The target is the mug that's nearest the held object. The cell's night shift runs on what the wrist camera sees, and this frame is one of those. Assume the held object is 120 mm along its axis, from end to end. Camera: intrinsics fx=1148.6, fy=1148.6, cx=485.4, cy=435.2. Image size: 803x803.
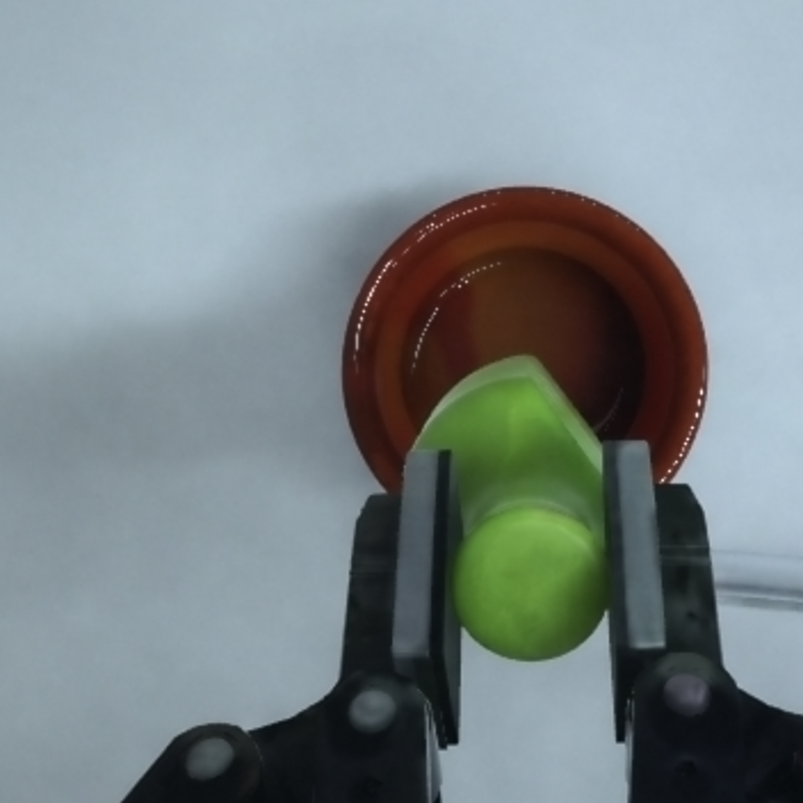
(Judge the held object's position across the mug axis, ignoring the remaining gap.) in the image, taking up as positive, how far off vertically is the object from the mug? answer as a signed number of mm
-12.4 mm
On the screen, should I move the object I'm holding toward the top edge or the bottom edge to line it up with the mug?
top
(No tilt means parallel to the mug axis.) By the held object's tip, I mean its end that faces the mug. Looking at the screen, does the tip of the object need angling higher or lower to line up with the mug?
Lower
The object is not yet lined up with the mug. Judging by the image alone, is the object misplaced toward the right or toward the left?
Toward the right
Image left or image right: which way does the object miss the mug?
Image right
